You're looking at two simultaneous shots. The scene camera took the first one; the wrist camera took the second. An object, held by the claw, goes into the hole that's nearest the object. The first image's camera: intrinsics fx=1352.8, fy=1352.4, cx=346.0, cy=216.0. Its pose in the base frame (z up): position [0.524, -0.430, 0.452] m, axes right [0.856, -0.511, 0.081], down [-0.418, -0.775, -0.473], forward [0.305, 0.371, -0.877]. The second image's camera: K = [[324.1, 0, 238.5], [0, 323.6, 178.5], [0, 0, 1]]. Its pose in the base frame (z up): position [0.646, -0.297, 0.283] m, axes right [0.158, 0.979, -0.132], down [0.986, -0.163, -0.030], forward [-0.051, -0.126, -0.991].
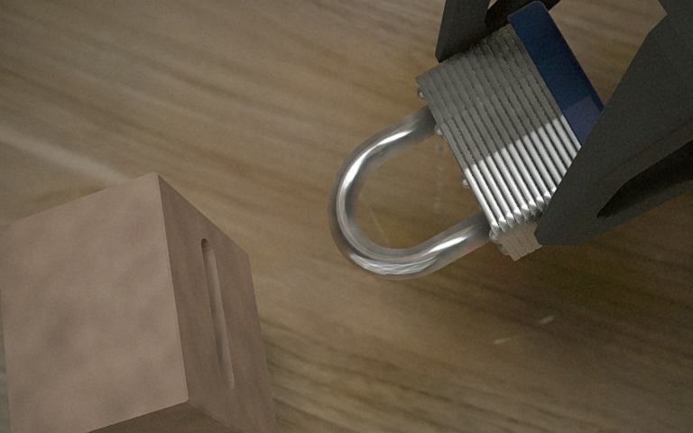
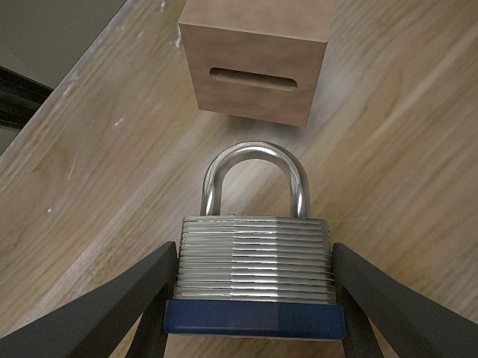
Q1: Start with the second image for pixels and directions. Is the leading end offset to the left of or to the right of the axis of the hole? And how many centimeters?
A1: 0.89 cm right
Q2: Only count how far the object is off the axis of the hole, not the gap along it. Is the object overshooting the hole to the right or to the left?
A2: right
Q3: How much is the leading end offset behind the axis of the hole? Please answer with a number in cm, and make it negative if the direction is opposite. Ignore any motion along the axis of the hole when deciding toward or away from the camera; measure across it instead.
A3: -0.18
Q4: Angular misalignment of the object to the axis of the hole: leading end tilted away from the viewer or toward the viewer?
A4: Away
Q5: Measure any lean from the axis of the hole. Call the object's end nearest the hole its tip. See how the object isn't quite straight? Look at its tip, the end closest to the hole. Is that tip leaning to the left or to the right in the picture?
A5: Left
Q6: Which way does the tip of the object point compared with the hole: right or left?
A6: Left
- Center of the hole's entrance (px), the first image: (217, 312)
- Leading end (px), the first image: (333, 240)
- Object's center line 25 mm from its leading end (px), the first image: (418, 193)
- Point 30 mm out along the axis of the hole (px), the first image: (324, 278)
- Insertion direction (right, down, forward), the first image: [-0.92, 0.31, 0.23]
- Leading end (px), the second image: (256, 142)
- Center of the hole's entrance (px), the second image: (252, 79)
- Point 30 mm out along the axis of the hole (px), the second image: (238, 130)
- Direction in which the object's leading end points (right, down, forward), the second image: [0.04, -0.89, 0.46]
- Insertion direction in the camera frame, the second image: [0.23, -0.88, 0.42]
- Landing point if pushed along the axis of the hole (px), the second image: (271, 81)
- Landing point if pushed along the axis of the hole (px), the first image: (212, 280)
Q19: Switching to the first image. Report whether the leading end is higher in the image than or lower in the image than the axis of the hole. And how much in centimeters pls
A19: 0.84 cm higher
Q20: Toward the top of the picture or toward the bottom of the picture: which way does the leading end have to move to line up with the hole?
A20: Down
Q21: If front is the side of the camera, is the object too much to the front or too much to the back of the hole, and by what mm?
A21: Too much to the back, 3.7 mm.
